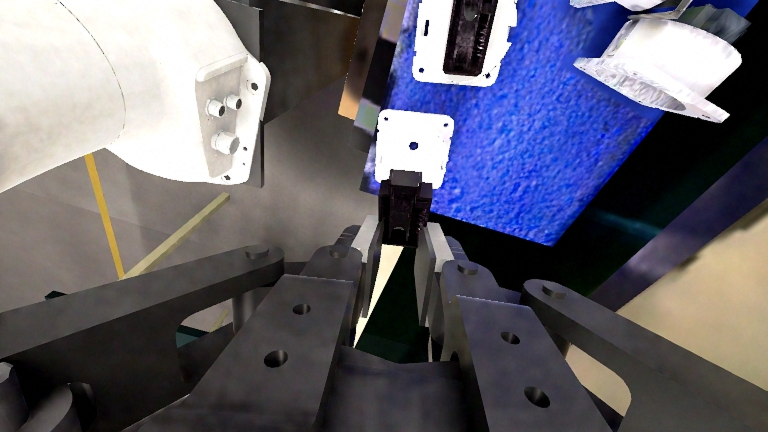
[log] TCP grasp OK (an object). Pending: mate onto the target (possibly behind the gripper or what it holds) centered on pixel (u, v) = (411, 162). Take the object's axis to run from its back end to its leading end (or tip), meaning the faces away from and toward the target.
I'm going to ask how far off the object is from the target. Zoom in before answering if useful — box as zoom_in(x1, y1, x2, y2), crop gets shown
zoom_in(280, 50, 520, 290)
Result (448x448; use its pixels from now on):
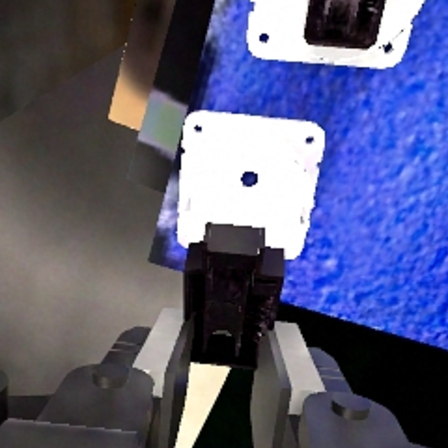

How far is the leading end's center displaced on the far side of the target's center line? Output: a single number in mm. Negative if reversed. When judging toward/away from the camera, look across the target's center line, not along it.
-8.7

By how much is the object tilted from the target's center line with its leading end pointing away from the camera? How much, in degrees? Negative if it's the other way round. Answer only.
-16
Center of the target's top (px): (245, 210)
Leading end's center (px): (231, 289)
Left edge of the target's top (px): (178, 207)
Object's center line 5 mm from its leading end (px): (229, 308)
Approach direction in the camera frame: [0.10, -0.55, 0.83]
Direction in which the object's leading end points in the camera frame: [0.12, -0.76, 0.64]
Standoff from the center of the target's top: 61.3 mm
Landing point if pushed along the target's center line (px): (239, 182)
